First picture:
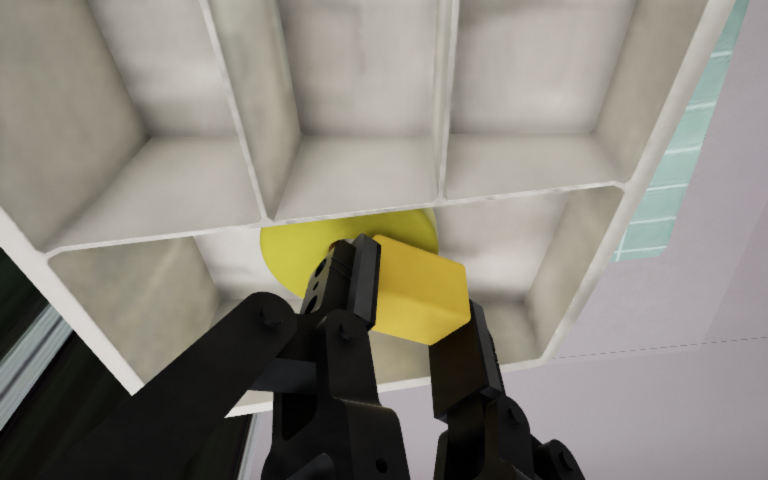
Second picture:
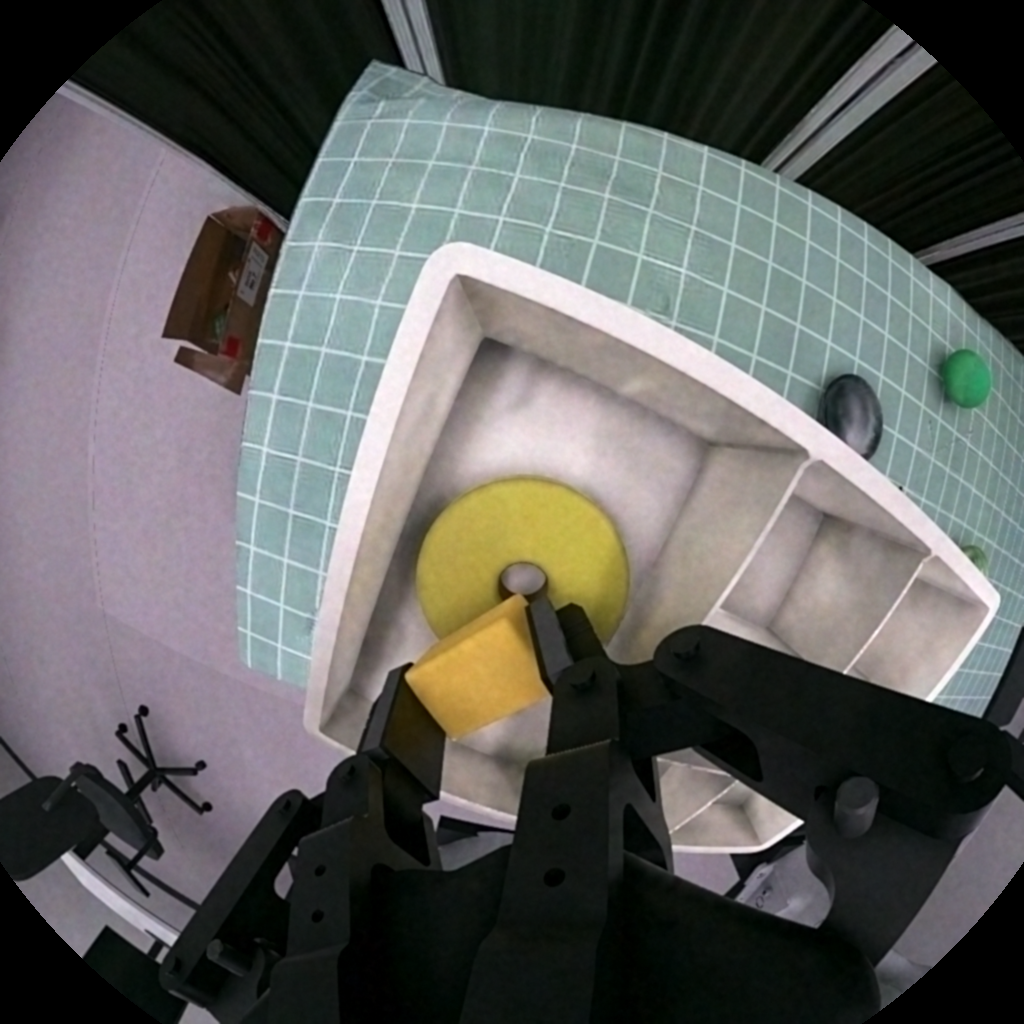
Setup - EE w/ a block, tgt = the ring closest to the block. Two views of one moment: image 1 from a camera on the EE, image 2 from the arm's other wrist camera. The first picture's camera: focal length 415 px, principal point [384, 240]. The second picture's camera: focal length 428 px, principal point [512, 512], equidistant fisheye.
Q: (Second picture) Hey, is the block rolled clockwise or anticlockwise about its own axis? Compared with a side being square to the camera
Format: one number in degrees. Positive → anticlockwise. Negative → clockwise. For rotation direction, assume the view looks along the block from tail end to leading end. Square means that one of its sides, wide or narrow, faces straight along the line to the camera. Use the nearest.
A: -28
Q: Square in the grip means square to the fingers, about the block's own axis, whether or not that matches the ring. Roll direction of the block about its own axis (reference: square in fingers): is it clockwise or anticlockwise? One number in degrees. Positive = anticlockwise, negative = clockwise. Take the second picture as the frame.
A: 7
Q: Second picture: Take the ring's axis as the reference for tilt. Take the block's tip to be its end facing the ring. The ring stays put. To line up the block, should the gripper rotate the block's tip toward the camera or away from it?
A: Rotate the tip 3° toward the camera.
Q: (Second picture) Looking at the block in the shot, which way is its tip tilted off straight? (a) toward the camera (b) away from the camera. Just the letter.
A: b
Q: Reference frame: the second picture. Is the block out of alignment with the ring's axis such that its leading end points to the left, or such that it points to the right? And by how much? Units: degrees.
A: right, 9°
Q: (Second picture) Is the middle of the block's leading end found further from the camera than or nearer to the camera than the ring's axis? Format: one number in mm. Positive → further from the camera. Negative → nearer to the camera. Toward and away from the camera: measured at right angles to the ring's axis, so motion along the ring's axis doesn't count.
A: 20
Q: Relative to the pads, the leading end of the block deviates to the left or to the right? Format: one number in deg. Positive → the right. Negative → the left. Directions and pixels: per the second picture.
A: 10
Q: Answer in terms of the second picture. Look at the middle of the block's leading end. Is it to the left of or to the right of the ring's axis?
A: left
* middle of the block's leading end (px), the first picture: [405, 265]
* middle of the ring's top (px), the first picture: [348, 258]
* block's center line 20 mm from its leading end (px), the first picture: [405, 315]
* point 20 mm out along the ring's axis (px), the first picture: [343, 300]
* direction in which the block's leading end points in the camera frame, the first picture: [0.03, -0.79, 0.62]
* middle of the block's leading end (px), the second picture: [495, 651]
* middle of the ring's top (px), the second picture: [522, 589]
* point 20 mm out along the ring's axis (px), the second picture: [521, 618]
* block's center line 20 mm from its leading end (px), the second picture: [478, 682]
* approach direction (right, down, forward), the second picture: [0.04, -0.18, 0.98]
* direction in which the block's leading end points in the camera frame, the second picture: [0.19, -0.11, 0.98]
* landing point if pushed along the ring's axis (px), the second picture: [496, 645]
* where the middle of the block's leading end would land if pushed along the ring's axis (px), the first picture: [405, 257]
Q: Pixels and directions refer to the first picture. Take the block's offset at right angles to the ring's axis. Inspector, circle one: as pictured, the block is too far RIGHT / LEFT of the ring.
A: Right
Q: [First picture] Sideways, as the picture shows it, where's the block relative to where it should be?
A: Too far right
